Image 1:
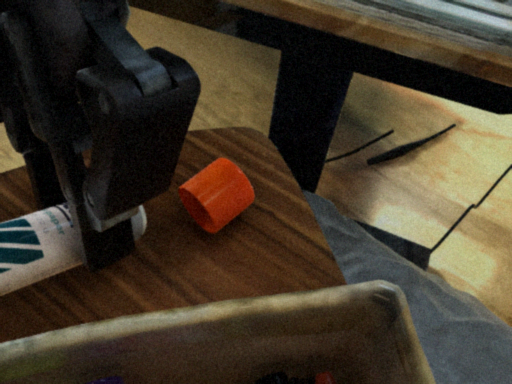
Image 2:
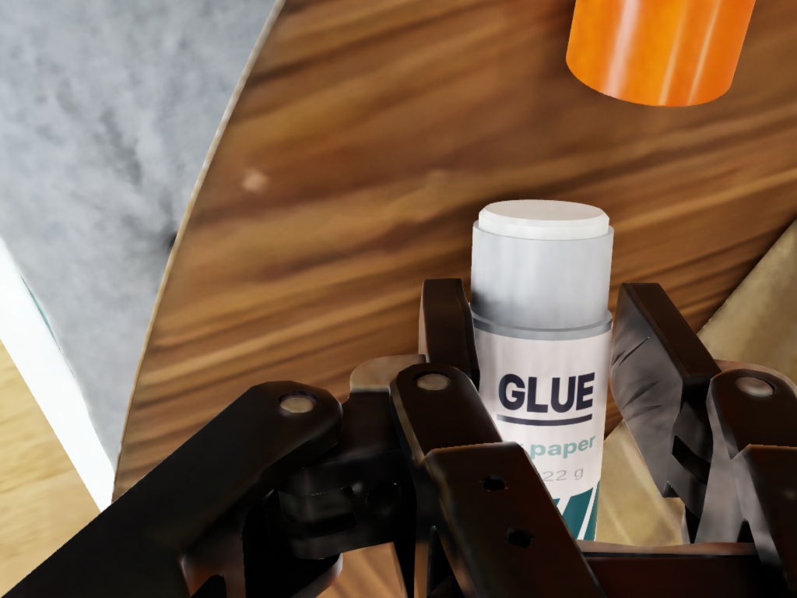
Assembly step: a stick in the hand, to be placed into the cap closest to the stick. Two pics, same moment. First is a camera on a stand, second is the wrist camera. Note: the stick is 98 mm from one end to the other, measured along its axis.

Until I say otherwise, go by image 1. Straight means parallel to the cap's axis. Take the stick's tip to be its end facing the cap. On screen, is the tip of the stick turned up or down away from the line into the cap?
down

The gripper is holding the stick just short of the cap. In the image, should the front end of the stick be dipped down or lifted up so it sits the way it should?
up

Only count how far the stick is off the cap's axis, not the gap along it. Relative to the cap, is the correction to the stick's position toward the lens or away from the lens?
Toward the lens

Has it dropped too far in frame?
No

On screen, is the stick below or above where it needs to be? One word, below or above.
above

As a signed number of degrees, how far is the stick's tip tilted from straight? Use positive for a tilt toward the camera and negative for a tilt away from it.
-19°

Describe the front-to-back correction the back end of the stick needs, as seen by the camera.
Leaning away from the camera
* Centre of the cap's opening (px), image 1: x=196, y=210
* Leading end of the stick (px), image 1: x=133, y=212
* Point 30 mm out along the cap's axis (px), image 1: x=145, y=250
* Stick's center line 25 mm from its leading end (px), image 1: x=84, y=229
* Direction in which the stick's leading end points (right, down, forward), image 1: [0.72, -0.28, 0.64]
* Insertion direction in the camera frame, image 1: [0.72, -0.58, 0.37]
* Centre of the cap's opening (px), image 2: x=647, y=68
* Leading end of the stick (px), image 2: x=543, y=208
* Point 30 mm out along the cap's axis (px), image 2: x=613, y=218
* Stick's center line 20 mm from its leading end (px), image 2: x=537, y=318
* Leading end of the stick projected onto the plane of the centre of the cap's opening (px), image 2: x=564, y=88
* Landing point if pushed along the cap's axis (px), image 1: x=172, y=183

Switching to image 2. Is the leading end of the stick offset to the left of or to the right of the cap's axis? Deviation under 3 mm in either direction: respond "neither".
Left
